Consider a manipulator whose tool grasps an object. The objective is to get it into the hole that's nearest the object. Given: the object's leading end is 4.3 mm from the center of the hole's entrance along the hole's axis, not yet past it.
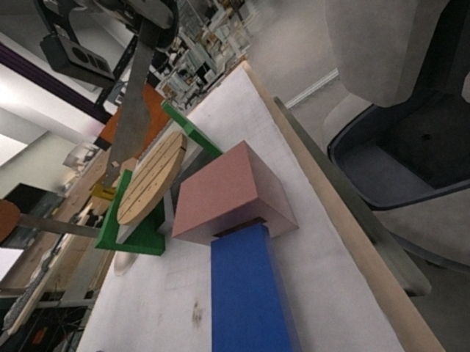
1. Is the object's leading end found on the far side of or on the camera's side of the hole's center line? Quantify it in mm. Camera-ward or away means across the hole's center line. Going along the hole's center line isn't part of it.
Unclear from this view: somewhere between 4.0 mm to the camera's side and 6.0 mm to the far side. A closer look or another angle would help.
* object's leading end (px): (238, 234)
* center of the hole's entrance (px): (238, 228)
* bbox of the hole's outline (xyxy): [211, 216, 268, 238]
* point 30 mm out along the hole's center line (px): (243, 270)
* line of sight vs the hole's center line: 69°
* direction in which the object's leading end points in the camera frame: [-0.12, -0.74, 0.66]
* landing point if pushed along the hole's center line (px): (237, 229)
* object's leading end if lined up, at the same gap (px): (239, 234)
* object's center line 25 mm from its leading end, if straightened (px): (242, 269)
